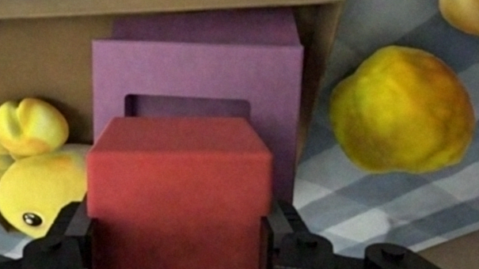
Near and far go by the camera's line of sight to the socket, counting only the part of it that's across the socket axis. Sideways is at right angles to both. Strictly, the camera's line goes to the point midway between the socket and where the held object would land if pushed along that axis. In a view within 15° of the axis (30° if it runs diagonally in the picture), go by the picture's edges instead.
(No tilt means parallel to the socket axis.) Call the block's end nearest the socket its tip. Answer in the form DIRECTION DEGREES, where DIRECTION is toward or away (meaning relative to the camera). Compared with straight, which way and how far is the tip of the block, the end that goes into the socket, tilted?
away 6

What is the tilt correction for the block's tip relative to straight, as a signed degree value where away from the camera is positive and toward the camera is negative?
-6°

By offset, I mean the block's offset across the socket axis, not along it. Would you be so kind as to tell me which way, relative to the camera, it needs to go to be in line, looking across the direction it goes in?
Toward the camera

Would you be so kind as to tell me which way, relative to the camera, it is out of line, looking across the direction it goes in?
Away from the camera

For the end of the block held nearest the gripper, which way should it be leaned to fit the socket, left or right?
left

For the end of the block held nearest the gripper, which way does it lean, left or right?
right

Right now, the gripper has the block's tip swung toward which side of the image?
Left

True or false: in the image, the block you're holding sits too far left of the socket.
False

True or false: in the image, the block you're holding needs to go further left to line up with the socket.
True
